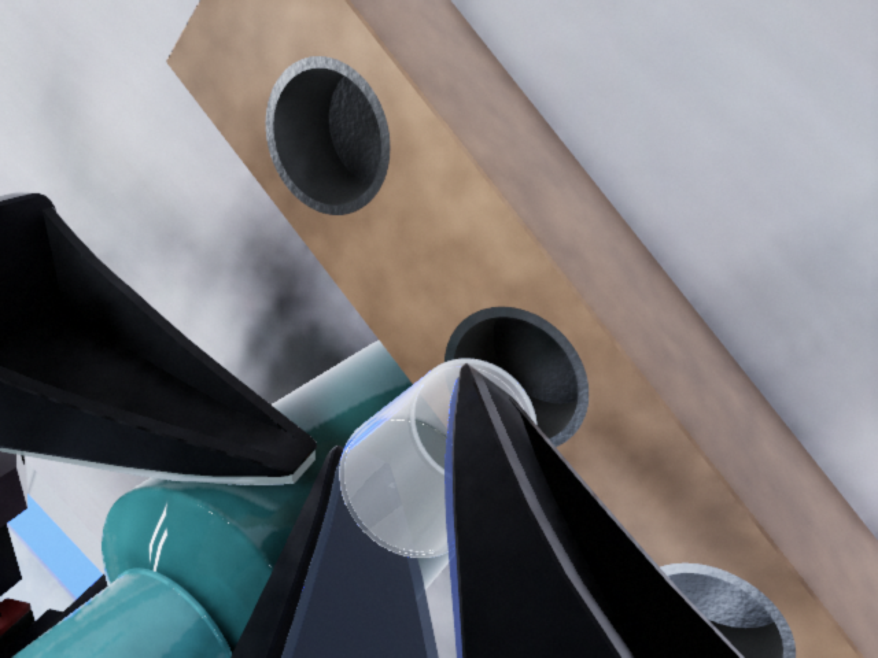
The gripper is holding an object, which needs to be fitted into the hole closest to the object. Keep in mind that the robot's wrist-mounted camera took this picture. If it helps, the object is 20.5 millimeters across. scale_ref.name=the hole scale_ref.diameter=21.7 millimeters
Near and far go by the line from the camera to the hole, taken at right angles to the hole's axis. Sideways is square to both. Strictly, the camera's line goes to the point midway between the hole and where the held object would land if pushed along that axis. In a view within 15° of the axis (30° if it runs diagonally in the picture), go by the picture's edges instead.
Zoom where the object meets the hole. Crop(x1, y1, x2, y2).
crop(290, 230, 660, 600)
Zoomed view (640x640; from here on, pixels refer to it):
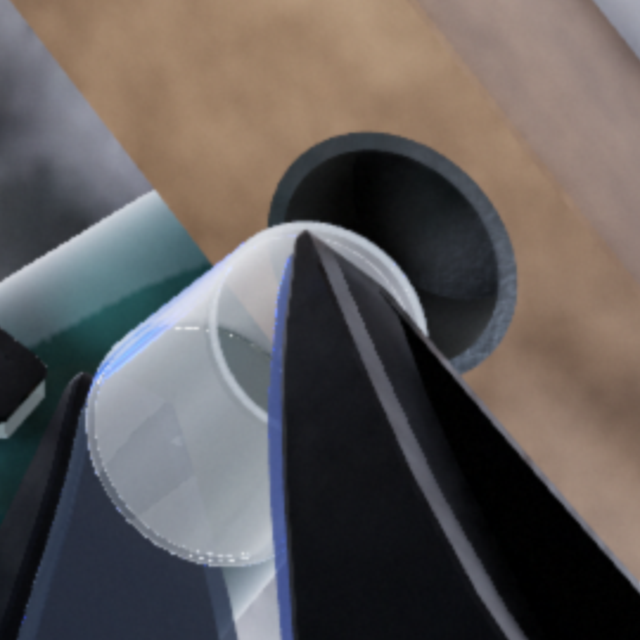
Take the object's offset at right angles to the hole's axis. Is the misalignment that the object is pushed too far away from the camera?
Yes
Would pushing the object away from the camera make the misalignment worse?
Yes
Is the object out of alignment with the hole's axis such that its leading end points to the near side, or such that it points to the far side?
Far side
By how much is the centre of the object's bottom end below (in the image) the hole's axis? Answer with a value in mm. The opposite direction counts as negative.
+0.3
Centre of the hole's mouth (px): (386, 261)
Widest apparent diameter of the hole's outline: 237 px
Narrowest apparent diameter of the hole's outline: 192 px
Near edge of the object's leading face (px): (392, 260)
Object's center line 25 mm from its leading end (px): (200, 447)
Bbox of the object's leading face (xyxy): [210, 221, 428, 440]
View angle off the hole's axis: 35°
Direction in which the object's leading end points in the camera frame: [0.37, -0.22, 0.90]
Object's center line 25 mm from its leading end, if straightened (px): (159, 482)
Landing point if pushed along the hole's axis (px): (356, 294)
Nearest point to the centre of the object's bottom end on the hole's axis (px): (346, 299)
